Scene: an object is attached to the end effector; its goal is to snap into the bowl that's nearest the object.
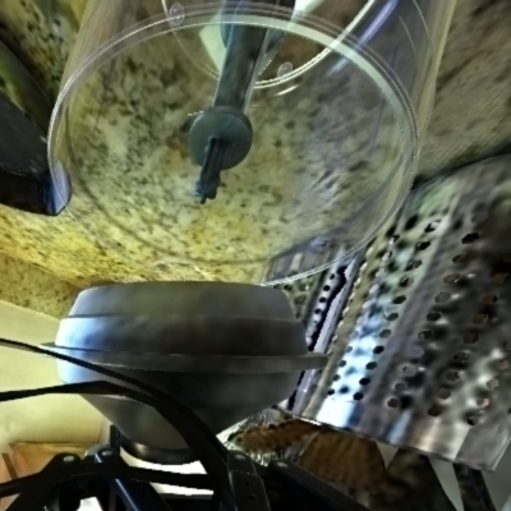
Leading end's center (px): [175, 299]
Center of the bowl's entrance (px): [198, 225]
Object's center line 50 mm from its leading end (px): [167, 389]
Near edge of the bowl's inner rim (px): [256, 20]
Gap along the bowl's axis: 30.4 mm
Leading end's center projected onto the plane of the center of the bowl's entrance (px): [192, 239]
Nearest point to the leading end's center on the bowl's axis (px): [179, 292]
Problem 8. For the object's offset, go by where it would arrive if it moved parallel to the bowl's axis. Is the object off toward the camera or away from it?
away
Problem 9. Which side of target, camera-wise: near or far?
Far.
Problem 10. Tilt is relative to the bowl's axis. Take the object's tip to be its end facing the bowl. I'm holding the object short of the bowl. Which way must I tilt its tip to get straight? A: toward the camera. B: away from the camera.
B
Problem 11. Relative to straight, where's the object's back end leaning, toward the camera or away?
It's leaning away from the camera.
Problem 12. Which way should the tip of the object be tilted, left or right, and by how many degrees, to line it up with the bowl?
Right, 12 degrees
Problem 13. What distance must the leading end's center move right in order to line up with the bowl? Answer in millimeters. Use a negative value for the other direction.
0.9
